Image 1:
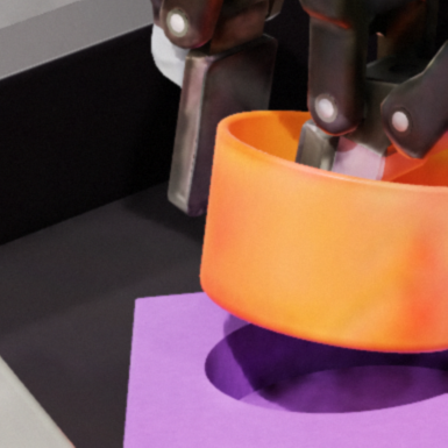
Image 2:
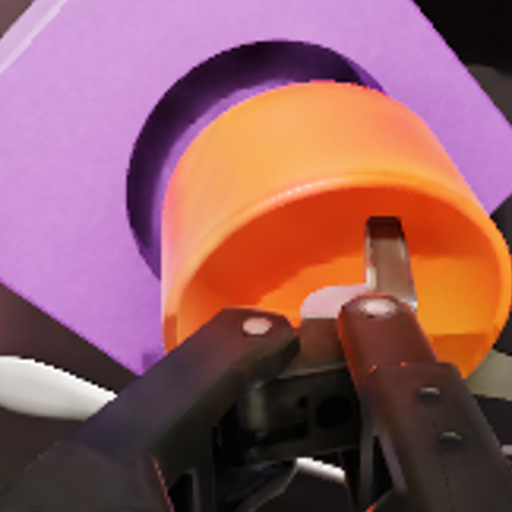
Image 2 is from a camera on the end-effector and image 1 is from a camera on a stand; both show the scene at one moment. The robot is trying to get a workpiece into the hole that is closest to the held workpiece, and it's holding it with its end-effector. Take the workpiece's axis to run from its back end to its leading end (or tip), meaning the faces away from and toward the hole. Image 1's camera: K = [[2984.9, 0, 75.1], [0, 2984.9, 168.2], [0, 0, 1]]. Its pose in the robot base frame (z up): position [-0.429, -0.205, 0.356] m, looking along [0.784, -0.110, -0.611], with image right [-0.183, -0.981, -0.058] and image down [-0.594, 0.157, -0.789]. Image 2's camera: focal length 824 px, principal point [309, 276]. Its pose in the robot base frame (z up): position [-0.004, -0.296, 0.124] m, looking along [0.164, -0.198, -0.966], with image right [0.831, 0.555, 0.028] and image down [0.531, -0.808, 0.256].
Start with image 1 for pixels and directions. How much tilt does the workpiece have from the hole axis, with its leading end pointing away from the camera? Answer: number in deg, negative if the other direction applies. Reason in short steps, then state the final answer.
If it were straight, the workpiece would be seen about 69° from end-on
It's seen about 75° from end-on
Its back end leans 75 - 69 = 6° away from the camera, so its leading end points towards the camera
Answer: -6

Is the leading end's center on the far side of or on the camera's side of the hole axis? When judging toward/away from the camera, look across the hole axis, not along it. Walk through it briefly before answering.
Image 1: leading end at [337, 311], hole at [353, 353]
Image 2: leading end at [307, 208], hole at [274, 190]
Let g be the gap along the axis, d the offset away from image 1's camera, and s the offset to the right in image 1
s ≈ -2.3 mm
In image 1 it looks 8.6 mm out along the axis: 0.93 g + 0.38 d = 8.6
In image 2 it looks 6.8 mm out along the axis: 0.43 g + 0.9 d + 0.11 s = 6.8
Solving: g = 7.5 mm, d = 4.2 mm
Answer: Far side

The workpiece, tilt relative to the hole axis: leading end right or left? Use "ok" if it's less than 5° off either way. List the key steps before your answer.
Leading end at [337, 311]
20 mm back along its center line: [354, 216]
If it were straight, that would be at [328, 218]
The difference has a component of 26.0 px right
At about 5.03 px/mm, that's 26.0 / 5.03 = 5.2 mm
Its back end leans asin(5.2 / 20) = 15° that way, so its leading end points left
Answer: Left
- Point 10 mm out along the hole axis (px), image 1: [348, 307]
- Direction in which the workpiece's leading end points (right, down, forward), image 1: [-0.15, 0.96, 0.23]
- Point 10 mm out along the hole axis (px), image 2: [288, 207]
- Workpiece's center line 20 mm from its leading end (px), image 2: [326, 273]
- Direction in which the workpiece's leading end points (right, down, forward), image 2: [-0.18, -0.64, 0.75]
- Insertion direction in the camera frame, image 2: [-0.31, -0.42, 0.85]
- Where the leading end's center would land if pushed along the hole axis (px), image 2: [296, 195]
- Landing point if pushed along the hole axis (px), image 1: [340, 346]

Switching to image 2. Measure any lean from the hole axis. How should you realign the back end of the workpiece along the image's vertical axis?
Tilt it up
